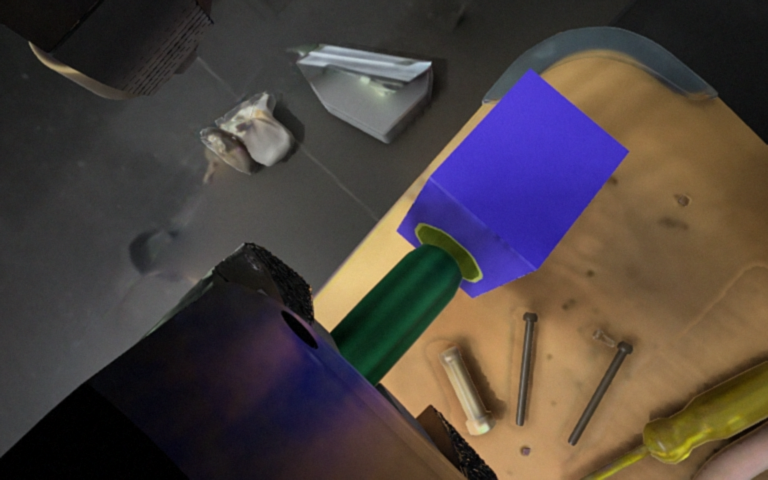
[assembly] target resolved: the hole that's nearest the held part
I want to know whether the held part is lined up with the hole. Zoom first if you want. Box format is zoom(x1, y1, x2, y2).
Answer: zoom(350, 160, 540, 350)
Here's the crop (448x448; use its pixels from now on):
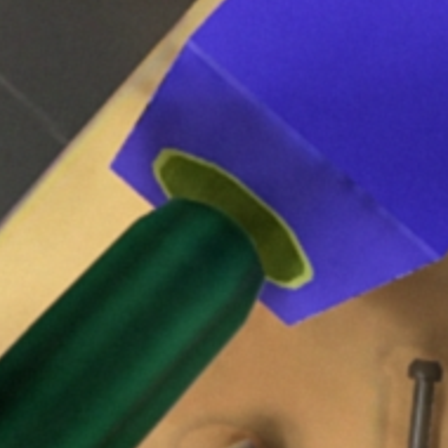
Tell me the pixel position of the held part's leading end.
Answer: [230, 226]
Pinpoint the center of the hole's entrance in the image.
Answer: [230, 220]
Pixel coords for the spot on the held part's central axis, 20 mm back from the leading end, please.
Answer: [141, 323]
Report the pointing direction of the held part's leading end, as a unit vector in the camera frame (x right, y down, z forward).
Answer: [0.69, -0.70, 0.18]
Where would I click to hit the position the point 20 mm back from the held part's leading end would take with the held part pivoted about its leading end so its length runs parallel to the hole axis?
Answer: [147, 324]
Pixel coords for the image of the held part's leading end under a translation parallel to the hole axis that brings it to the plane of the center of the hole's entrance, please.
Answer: [236, 220]
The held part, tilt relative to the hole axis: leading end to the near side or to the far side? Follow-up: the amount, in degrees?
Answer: 6° to the near side
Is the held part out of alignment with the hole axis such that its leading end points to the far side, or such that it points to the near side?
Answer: near side
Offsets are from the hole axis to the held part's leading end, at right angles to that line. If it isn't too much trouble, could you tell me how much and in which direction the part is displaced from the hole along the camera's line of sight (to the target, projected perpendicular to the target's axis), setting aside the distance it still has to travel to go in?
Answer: 1.6 mm toward the camera
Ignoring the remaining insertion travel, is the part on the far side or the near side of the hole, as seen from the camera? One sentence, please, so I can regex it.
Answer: It is on the near side.
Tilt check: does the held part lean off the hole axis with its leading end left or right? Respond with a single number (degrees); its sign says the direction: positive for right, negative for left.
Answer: +2
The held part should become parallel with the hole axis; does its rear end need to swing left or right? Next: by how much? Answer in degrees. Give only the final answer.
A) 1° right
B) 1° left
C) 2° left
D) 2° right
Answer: D
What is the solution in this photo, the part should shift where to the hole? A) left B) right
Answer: A
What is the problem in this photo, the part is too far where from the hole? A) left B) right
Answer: B
